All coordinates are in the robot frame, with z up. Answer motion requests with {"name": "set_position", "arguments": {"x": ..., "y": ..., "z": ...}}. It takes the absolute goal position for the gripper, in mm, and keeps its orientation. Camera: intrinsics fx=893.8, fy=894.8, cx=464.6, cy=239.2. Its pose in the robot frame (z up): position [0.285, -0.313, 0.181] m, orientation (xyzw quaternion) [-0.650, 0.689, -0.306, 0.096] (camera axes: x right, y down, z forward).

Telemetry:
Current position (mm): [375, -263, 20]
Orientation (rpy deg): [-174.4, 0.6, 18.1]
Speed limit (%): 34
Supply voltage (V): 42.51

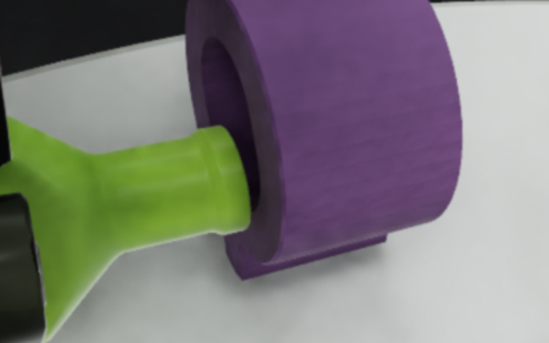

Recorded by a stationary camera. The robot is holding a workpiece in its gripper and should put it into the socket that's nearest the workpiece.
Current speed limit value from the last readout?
34%

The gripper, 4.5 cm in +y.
{"name": "set_position", "arguments": {"x": 375, "y": -218, "z": 20}}

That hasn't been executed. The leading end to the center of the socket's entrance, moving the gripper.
{"name": "set_position", "arguments": {"x": 384, "y": -262, "z": 25}}
